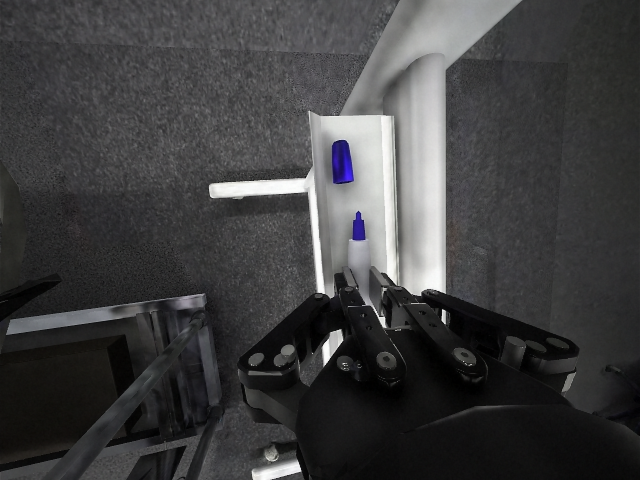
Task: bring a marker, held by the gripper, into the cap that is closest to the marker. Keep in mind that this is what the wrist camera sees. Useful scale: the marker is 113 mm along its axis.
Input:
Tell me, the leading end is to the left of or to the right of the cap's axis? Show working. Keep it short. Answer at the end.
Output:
Leading end at (358, 210), cap at (343, 182)
Gap along the axis ≈ 21.6 mm
Pushed straight in, it lands at (355, 181)
Its miss has a component of 12.3 px to the right
Scale that way ≈ 1.38 px/mm
Offset = 12.3 / 1.38 = 8.9 mm
Answer: right
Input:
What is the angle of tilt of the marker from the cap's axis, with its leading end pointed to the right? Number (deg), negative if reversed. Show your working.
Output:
Leading end at (358, 210)
50 mm back along its center line: (359, 274)
If it were straight, that would be at (363, 274)
The difference has a component of 4.1 px to the left
At about 1.3 px/mm, that's 4.1 / 1.3 = 3.2 mm
Its rear end leans asin(3.2 / 50) = 4° that way, so its leading end points to the right
Answer: 4
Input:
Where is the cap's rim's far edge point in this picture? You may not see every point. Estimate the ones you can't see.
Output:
(343, 183)
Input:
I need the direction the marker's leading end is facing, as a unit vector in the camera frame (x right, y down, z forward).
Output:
[-0.05, -0.99, -0.14]
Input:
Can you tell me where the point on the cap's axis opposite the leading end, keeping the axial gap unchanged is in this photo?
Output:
(346, 211)
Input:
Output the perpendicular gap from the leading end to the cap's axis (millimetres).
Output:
9.0 mm
